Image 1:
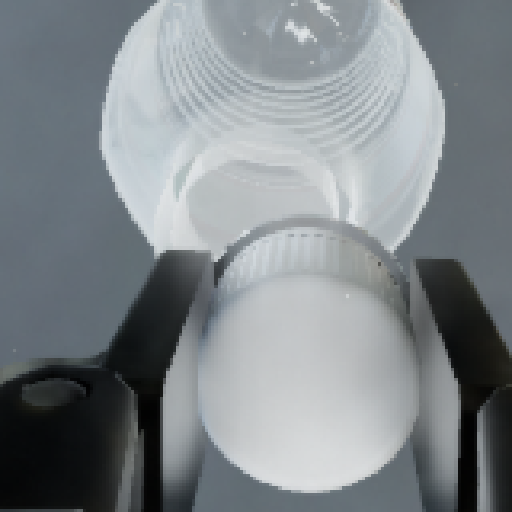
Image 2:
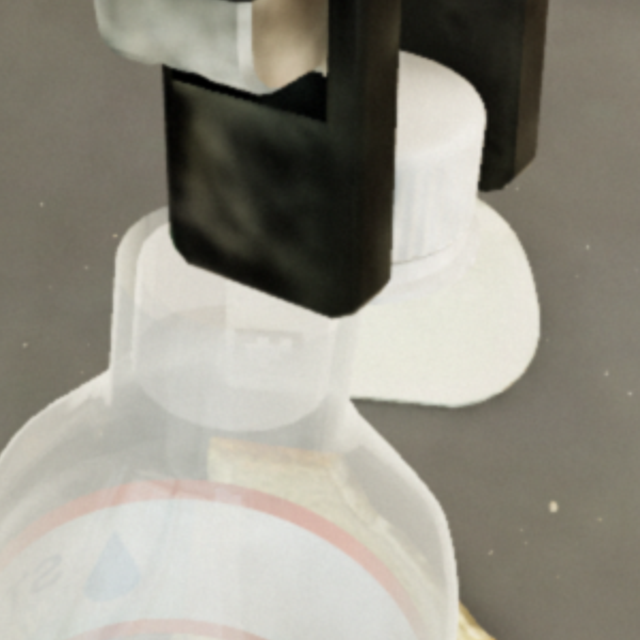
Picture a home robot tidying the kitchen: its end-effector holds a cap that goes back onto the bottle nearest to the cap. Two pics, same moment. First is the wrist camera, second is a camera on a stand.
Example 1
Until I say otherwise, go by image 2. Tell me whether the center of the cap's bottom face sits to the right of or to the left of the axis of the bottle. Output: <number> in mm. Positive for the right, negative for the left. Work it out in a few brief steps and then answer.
Leading end at x=346, y=233, bottle at x=241, y=267
Gap along the axis ≈ 4.7 mm
Pushed straight on, it lands at x=340, y=269
Its miss has a component of 98.9 px to the right
Scale that way ≈ 9.45 px/mm
Offset = 98.9 / 9.45 = 10.5 mm
So: 10.5
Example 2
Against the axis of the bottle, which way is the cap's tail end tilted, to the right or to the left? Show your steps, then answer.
Leading end at x=346, y=233
10 mm back along its center line: x=352, y=151
If it were straight, that would be at x=358, y=154
The difference has a component of 5.9 px to the left
At about 9.95 px/mm, that's 5.9 / 9.95 = 0.6 mm
Its tail end leans asin(0.6 / 10) = 3° that way, so its leading end points to the right
So: left
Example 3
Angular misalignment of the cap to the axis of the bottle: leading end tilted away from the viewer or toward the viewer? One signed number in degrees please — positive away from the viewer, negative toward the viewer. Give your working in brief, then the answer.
If it were straight, the cap would be seen about 55° from end-on
It's seen about 57° from end-on
Its tail end leans 57 - 55 = 2° away from the viewer, so its leading end points toward the viewer
So: -2
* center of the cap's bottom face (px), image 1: x=307, y=318
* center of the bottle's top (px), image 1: x=254, y=239
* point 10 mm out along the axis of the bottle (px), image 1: x=249, y=275
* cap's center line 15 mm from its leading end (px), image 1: x=306, y=379
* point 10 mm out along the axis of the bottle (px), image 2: x=250, y=190
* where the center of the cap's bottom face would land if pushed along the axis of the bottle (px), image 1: x=307, y=299
